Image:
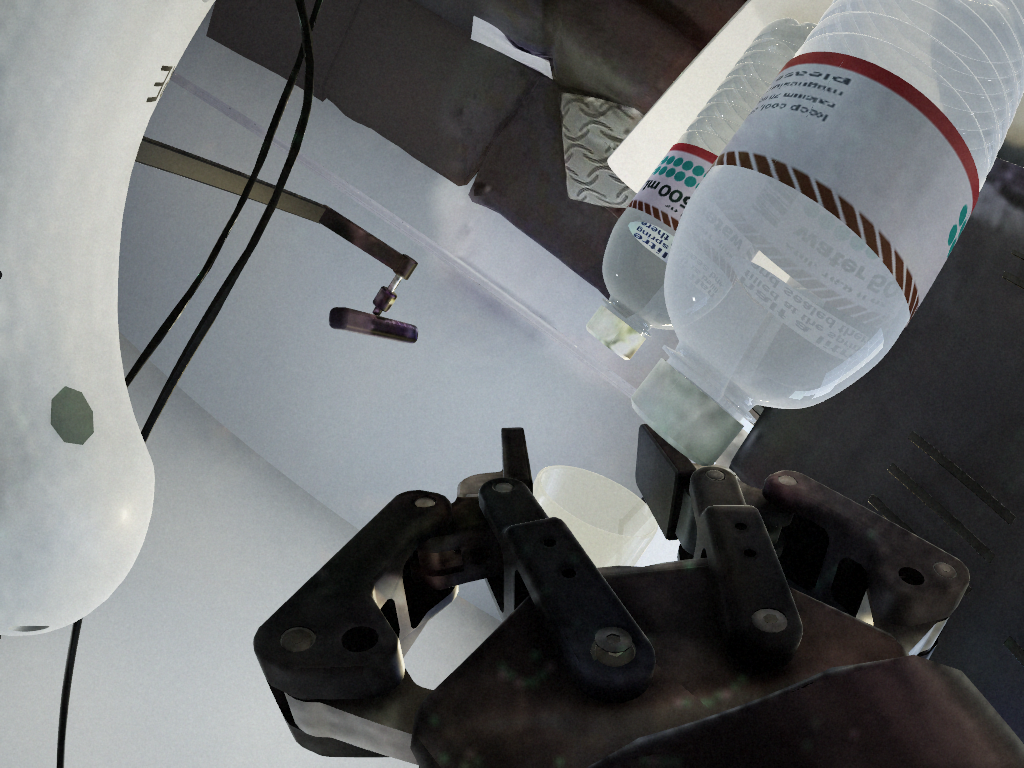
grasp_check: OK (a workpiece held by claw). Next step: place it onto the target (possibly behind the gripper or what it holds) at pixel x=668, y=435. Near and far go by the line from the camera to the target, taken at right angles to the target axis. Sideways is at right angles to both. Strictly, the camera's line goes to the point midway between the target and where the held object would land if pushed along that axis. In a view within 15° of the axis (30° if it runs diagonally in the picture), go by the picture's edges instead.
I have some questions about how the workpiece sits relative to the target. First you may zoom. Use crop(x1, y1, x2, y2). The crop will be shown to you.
crop(510, 330, 770, 590)
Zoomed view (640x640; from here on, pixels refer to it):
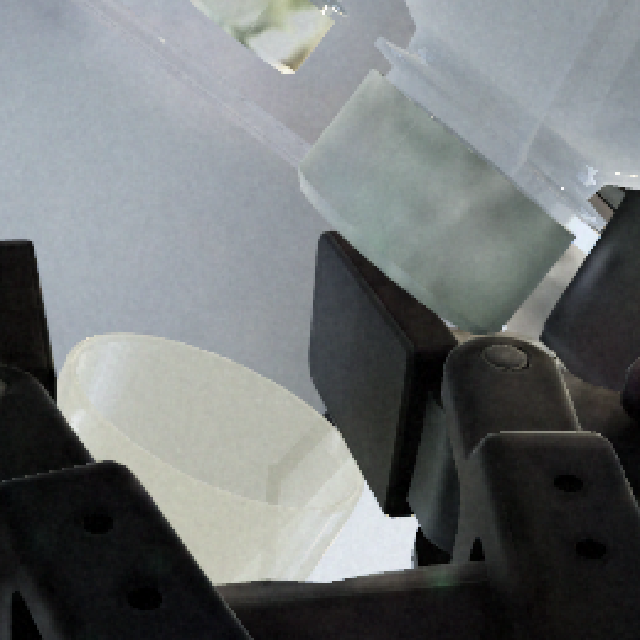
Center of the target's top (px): (391, 258)
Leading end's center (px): (219, 415)
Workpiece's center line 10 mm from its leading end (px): (186, 482)
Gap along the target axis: 29.4 mm
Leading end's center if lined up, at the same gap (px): (213, 466)
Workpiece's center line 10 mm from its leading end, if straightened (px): (167, 474)

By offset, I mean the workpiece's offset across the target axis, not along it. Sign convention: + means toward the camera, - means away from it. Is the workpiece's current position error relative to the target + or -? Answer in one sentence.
The error is -.

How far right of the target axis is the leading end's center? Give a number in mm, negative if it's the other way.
-3.3

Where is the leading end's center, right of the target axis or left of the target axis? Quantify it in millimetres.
3.3 mm left

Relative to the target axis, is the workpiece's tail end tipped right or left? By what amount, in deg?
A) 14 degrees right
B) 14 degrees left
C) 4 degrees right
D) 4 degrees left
A

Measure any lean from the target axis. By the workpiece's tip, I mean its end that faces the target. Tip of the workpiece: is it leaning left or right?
Left.
